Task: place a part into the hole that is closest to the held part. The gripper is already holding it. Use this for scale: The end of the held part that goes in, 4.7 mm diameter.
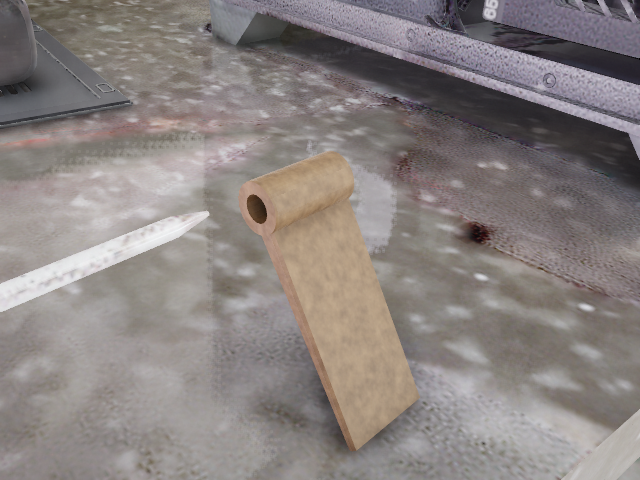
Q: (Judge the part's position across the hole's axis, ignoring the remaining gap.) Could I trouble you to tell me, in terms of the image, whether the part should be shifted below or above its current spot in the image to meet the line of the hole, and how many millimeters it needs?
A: Below, 3.4 mm
